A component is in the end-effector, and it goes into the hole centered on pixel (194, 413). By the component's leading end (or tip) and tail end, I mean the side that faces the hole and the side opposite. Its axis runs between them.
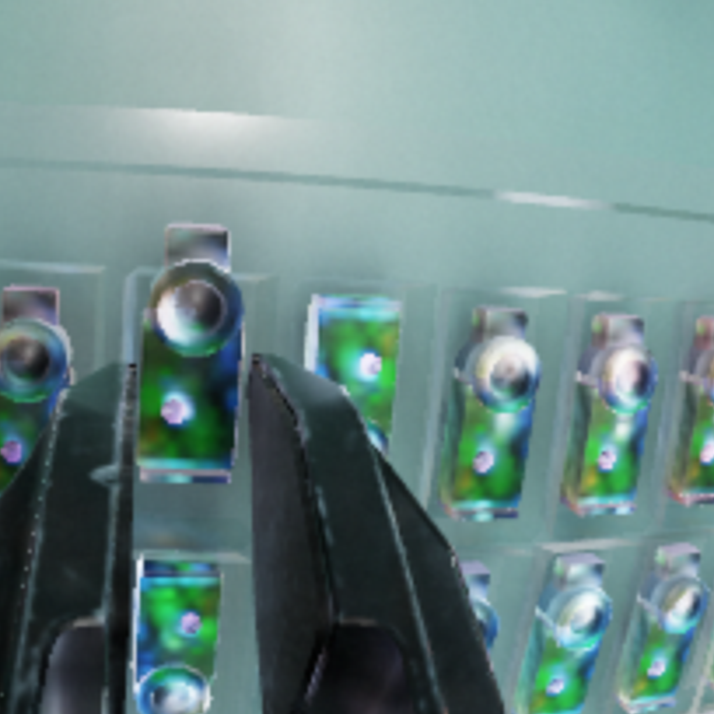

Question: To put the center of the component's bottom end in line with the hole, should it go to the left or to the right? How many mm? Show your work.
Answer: Leading end at (189, 346), hole at (194, 413)
Gap along the axis ≈ 4.7 mm
Pushed straight in, it lands at (186, 341)
Its miss has a component of 8.0 px to the left
Scale that way ≈ 7.08 px/mm
Offset = 8.0 / 7.08 = 1.1 mm
Answer: Right, 1.1 mm

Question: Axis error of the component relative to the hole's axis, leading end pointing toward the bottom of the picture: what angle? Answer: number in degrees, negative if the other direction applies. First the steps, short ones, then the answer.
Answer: Leading end at (189, 346)
10 mm back along its center line: (193, 364)
If it were straight, that would be at (195, 358)
The difference has a component of 6.4 px toward the bottom of the picture
At about 8.09 px/mm, that's 6.4 / 8.09 = 0.8 mm
Its tail end leans asin(0.8 / 10) = 5° that way, so its leading end points toward the top of the picture
Answer: -5

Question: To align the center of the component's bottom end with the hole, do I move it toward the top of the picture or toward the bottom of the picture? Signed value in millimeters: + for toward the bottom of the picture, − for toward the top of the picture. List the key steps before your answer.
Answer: Leading end at (189, 346), hole at (194, 413)
Gap along the axis ≈ 4.7 mm
Pushed straight in, it lands at (186, 341)
Its miss has a component of 72.7 px toward the top of the picture
Scale that way ≈ 6.97 px/mm
Offset = 72.7 / 6.97 = 10.4 mm
Answer: 10.4

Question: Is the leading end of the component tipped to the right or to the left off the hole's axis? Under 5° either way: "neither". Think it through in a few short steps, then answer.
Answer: Leading end at (189, 346)
10 mm back along its center line: (193, 364)
If it were straight, that would be at (195, 358)
The difference has a component of 2.0 px to the left
At about 8.17 px/mm, that's 2.0 / 8.17 = 0.2 mm
Its tail end leans asin(0.2 / 10) = 1° that way, so its leading end points to the right
Answer: neither

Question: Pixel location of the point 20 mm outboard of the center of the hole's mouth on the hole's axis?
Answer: (208, 452)
